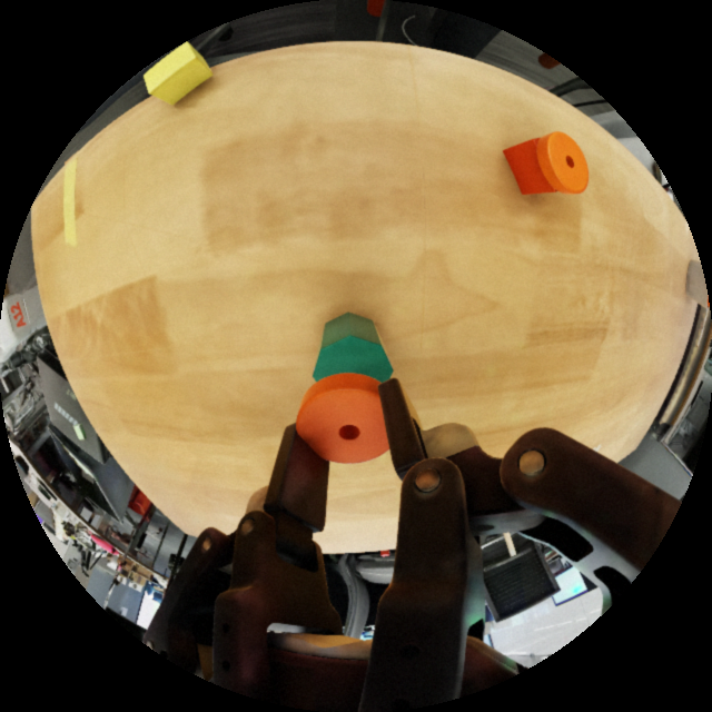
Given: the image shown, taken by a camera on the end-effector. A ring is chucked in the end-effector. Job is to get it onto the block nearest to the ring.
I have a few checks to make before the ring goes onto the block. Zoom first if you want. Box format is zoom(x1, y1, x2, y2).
zoom(260, 300, 460, 500)
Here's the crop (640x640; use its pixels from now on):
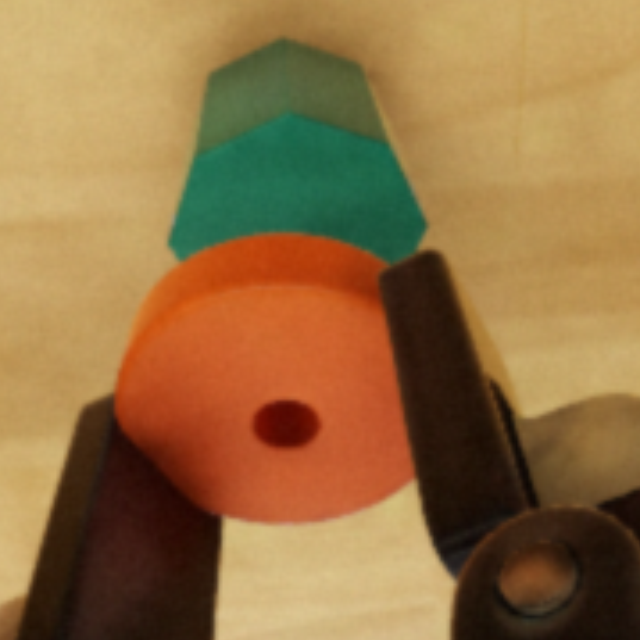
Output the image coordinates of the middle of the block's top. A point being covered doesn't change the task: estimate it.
(297, 237)
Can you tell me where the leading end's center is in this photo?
(283, 365)
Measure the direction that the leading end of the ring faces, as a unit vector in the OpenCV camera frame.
[-0.02, -0.44, 0.90]
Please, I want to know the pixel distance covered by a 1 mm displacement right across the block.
6.6
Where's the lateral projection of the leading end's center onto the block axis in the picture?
(308, 371)
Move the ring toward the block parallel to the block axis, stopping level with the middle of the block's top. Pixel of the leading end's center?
(278, 231)
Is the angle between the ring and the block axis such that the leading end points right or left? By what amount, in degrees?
right, 2°
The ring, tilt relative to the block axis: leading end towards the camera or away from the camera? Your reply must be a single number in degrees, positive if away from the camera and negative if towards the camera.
1
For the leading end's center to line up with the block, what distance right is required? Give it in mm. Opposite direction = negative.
2.8
